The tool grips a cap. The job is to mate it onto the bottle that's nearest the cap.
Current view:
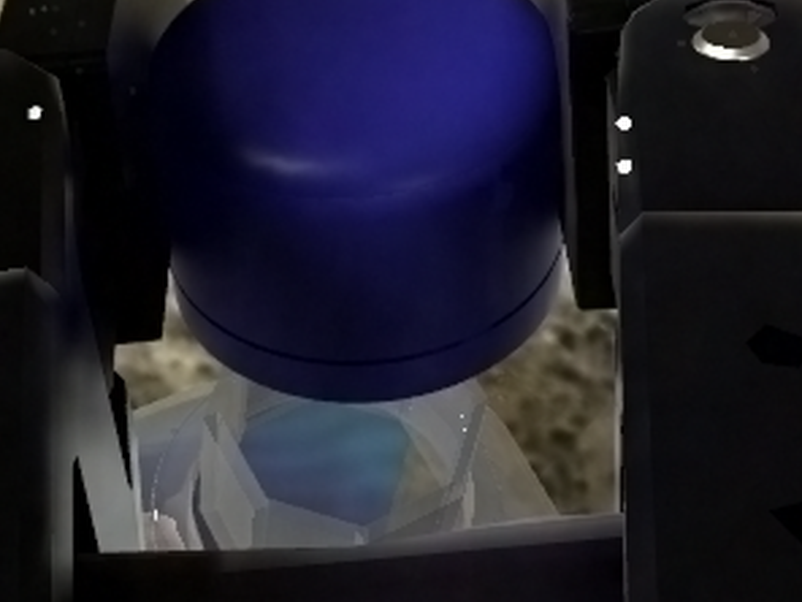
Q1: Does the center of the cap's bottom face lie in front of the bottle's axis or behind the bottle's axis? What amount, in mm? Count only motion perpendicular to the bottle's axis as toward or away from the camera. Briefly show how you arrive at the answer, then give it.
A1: Bottom at [368, 260], bottle at [347, 408]
Gap along the axis ≈ 19.2 mm
Pushed straight on, it lands at [346, 385]
Its miss has a component of 22.0 px away from the viewer
Scale that way ≈ 10.6 px/mm
Offset = 22.0 / 10.6 = 2.1 mm
So: 2.1 mm behind

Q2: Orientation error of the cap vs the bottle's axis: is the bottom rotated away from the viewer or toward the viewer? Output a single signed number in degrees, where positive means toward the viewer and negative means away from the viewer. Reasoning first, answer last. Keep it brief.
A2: If it were straight, the cap would be seen about 34° from end-on
It's seen about 47° from end-on
Its top leans 47 - 34 = 13° away from the viewer, so its bottom points toward the viewer
So: 13

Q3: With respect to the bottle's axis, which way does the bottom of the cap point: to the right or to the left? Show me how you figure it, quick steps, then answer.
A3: Bottom at [368, 260]
20 mm back along its center line: [350, 43]
If it were straight, that would be at [397, 94]
The difference has a component of 56.1 px to the left
At about 14.97 px/mm, that's 56.1 / 14.97 = 3.7 mm
Its top leans asin(3.7 / 20) = 11° that way, so its bottom points to the right
So: Right
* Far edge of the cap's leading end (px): [397, 139]
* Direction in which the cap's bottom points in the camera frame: [0.06, 0.79, 0.61]
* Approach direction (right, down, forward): [-0.10, 0.61, 0.78]
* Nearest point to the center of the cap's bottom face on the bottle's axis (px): [370, 284]
